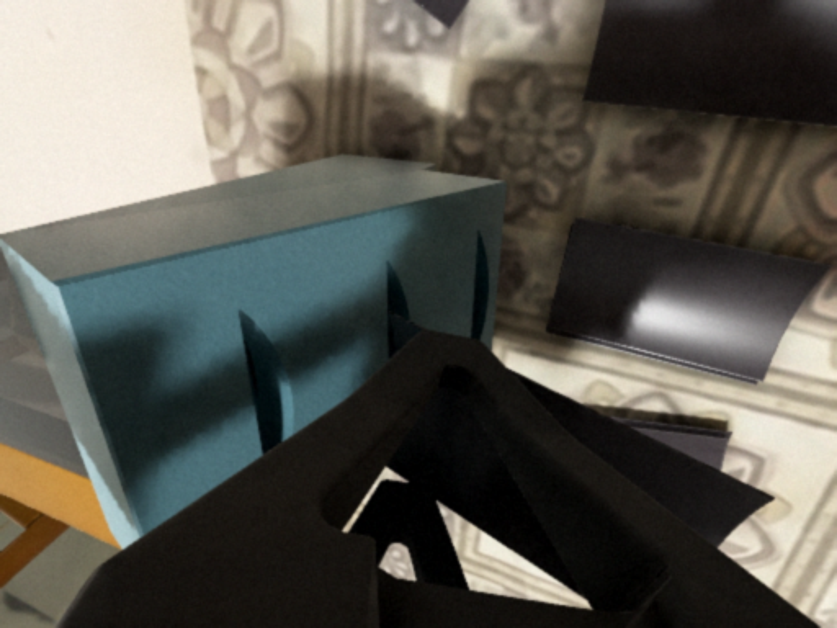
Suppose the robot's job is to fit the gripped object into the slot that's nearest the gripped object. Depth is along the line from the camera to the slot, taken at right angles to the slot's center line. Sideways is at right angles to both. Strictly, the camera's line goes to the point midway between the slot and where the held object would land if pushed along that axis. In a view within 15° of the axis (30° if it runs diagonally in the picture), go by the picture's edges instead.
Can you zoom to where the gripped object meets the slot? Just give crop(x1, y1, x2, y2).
crop(170, 100, 580, 510)
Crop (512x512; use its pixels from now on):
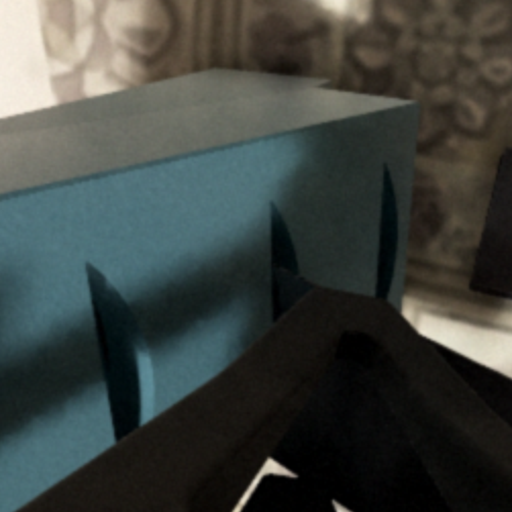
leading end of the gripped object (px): (270, 356)
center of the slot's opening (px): (286, 303)
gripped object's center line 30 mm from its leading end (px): (389, 424)
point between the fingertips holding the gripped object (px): (318, 400)
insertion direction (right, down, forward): [-0.75, -0.29, 0.59]
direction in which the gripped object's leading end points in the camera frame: [-0.82, -0.39, 0.42]
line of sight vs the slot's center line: 52.9°
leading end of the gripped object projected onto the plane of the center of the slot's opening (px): (252, 347)

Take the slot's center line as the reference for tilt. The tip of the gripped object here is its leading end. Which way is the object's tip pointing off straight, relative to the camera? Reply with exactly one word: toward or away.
toward

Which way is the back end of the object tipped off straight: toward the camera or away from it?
The back end is tipped away from the camera.

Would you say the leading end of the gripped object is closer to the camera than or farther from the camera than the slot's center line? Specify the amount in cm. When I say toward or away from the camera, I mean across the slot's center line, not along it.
closer, 0.43 cm

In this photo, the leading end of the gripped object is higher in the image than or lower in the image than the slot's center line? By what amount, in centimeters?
lower, 1.24 cm

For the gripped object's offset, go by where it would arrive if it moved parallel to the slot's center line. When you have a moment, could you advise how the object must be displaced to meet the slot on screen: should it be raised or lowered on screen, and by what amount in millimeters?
Raised, 12.4 mm

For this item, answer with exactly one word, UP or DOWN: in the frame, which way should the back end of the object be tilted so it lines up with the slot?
UP

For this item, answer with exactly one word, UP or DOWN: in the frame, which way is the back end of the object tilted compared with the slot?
DOWN
